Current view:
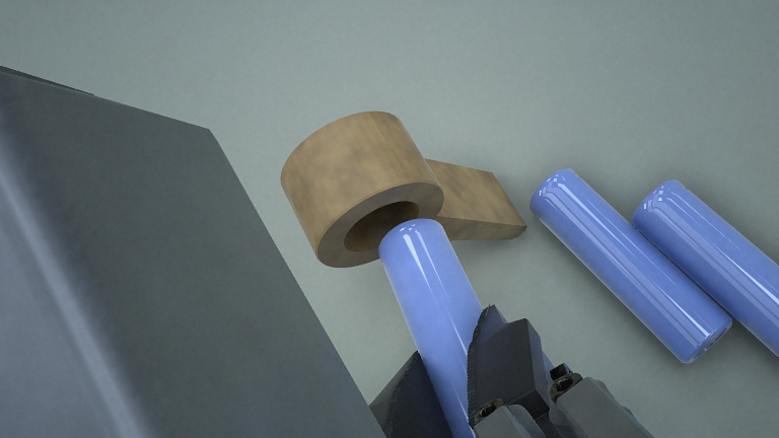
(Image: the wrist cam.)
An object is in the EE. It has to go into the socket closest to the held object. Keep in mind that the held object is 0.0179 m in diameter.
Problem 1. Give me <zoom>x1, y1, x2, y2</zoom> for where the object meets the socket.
<zoom>290, 140, 530, 380</zoom>
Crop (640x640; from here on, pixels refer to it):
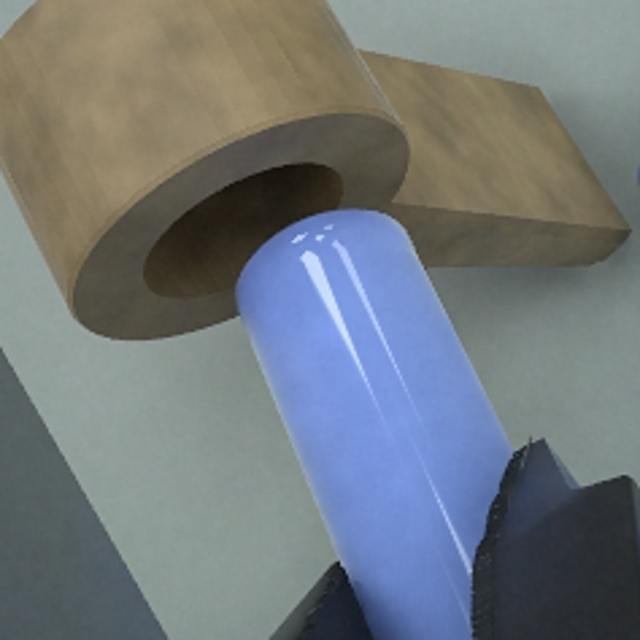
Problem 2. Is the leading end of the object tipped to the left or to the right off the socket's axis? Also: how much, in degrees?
4° right
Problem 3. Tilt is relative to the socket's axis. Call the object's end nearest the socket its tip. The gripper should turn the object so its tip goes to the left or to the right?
So the tip goes to the left.
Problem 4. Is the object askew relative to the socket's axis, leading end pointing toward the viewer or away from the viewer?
Away
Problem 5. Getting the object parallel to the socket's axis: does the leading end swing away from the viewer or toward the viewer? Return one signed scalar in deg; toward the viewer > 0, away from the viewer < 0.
14
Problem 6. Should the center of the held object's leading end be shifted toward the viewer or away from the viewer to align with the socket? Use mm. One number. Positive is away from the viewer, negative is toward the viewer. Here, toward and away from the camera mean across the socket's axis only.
-3
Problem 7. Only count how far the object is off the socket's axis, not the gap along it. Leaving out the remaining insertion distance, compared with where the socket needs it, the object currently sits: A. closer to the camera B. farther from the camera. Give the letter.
B
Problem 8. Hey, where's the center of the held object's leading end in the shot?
[319, 266]
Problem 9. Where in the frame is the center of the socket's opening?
[244, 232]
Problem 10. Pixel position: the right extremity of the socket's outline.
[342, 178]
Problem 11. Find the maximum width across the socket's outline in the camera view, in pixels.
223
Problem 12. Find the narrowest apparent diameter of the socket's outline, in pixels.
94
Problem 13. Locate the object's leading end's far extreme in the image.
[343, 314]
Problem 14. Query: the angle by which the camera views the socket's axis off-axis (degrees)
65
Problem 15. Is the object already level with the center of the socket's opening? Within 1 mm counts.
No
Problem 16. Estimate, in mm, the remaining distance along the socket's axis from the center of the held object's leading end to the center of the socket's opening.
6 mm
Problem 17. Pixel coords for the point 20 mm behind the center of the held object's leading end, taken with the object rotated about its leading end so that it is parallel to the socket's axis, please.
[417, 439]
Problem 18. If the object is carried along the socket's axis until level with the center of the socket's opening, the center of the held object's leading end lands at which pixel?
[293, 220]
